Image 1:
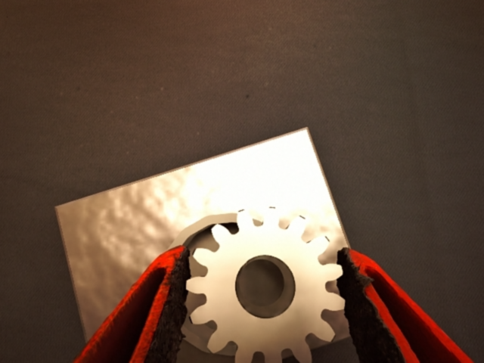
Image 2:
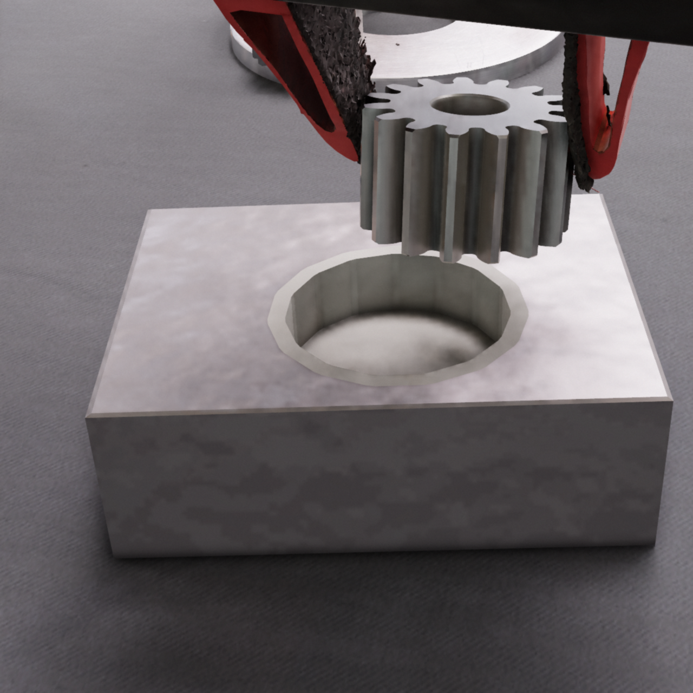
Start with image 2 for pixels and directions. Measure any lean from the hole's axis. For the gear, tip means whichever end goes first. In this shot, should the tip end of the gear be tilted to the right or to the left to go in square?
It should be tilted to the right.
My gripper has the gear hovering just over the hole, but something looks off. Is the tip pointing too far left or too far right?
Too far left.
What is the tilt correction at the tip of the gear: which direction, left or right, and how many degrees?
Right, 3°
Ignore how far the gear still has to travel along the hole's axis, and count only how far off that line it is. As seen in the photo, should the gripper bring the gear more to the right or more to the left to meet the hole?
It should bring it more to the left.
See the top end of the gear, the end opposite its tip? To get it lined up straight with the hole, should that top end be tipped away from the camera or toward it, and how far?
Toward the camera, 8 degrees.
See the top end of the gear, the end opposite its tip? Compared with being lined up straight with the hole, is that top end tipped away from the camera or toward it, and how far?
Away from the camera, 8 degrees.
